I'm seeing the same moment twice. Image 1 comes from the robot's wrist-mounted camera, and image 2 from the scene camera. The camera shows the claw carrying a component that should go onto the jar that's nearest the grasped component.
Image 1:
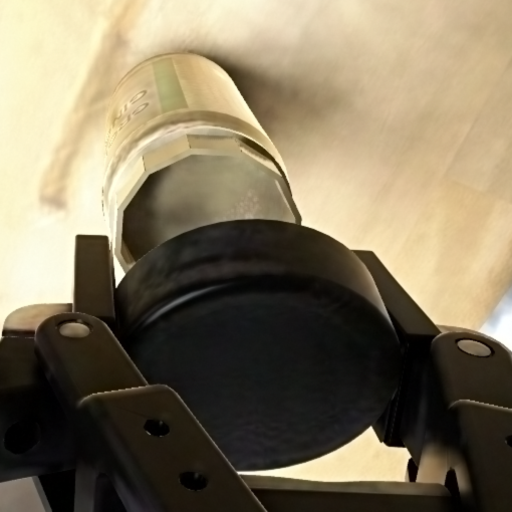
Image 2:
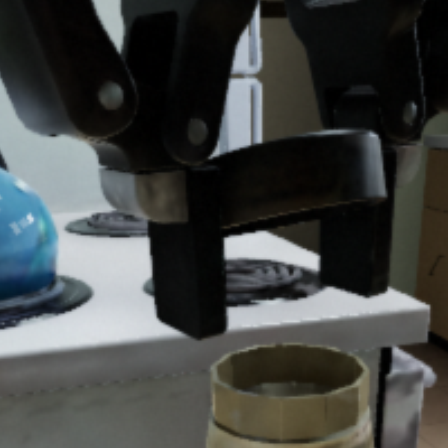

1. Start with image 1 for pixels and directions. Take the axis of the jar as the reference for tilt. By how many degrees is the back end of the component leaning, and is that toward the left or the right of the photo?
5°, toward the left.
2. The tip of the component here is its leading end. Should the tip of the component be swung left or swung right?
It should be swung left.
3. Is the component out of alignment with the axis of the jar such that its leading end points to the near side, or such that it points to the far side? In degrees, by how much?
14 deg to the near side
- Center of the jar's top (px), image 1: (206,236)
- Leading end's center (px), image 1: (240,321)
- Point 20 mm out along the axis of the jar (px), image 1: (219,276)
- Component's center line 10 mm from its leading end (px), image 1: (248,363)
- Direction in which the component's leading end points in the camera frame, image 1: [0.02, -0.54, 0.84]
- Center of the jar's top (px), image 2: (289,368)
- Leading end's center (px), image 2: (286,222)
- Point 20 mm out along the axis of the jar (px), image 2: (289,294)
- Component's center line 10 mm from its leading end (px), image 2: (279,179)
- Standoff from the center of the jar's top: 38.0 mm
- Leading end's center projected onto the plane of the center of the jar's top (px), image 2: (286,369)
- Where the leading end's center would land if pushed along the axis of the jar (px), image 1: (211,236)
